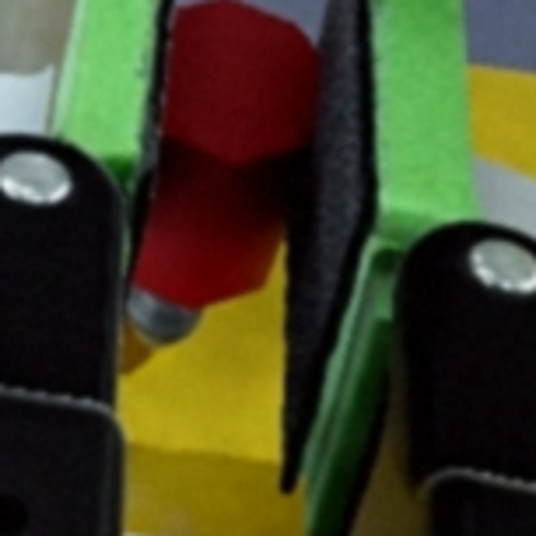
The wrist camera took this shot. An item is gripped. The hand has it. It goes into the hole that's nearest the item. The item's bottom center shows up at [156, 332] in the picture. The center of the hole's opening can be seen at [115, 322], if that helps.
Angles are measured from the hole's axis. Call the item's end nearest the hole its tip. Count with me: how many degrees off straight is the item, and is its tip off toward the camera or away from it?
4.4 degrees, toward the camera.
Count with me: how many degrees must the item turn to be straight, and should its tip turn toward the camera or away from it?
4.4 degrees, away from the camera.
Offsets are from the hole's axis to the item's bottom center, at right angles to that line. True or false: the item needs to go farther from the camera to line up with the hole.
True
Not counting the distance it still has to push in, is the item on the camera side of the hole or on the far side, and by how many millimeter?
On the camera side, 4.1 mm.
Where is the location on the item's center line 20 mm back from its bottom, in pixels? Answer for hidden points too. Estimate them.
[193, 206]
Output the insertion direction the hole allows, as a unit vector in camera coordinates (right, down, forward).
[-0.16, 0.65, 0.74]
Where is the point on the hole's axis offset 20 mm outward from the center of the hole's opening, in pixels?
[144, 216]
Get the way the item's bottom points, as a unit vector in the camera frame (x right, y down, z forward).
[-0.17, 0.71, 0.69]
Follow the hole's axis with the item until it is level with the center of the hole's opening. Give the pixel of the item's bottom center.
[144, 372]
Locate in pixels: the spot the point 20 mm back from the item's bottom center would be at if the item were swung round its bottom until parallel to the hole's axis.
[191, 221]
